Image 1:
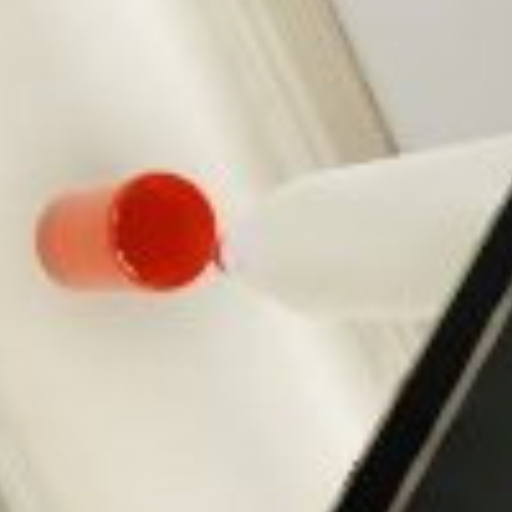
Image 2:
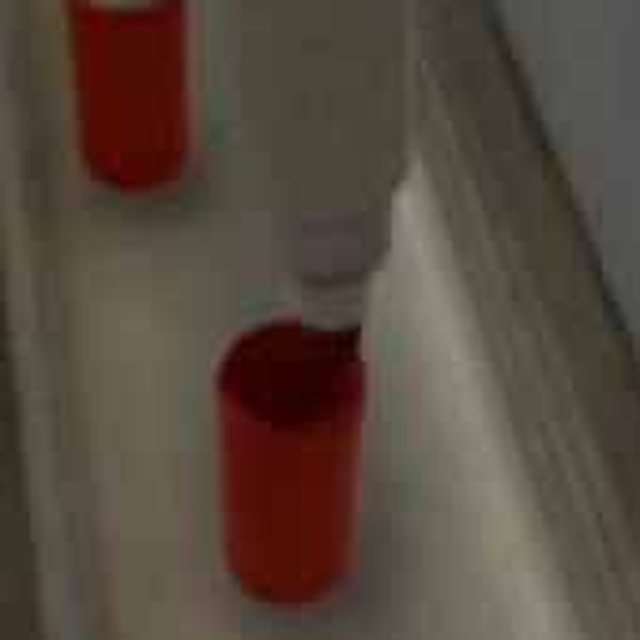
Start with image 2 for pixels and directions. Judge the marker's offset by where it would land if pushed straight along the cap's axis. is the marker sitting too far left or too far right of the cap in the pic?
too far right
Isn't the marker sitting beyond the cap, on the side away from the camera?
No
